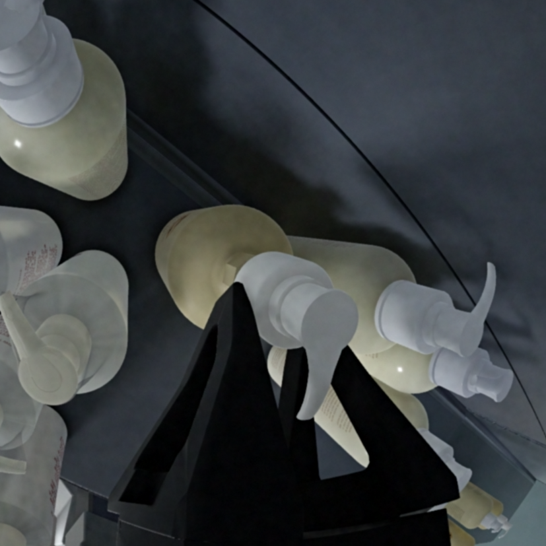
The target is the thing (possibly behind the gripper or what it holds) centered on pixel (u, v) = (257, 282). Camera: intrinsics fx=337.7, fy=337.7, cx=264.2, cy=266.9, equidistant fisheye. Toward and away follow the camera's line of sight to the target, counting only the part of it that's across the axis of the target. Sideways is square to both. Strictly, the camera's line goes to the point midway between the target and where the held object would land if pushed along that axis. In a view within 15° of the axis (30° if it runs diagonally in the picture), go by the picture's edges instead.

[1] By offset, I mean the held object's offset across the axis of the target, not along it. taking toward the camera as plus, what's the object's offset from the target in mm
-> +5.7 mm
